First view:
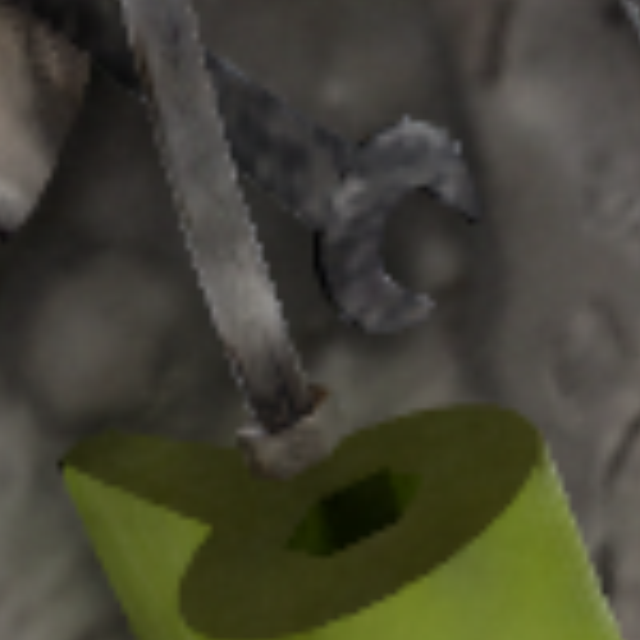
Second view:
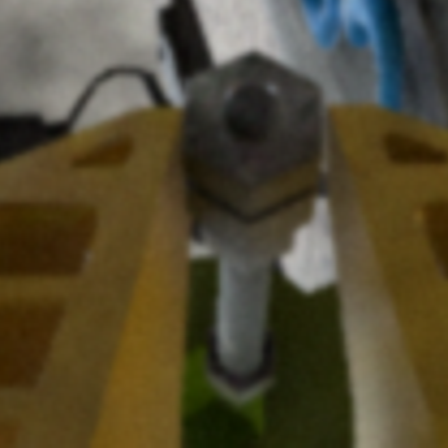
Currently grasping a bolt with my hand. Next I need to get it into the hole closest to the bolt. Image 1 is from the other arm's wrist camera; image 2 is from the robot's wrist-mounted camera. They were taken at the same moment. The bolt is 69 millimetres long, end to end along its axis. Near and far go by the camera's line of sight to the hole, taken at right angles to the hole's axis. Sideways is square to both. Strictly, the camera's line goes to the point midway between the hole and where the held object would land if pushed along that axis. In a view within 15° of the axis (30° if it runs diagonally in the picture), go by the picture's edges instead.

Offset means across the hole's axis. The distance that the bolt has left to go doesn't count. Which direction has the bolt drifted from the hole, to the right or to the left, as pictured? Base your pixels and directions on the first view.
It has drifted to the left.
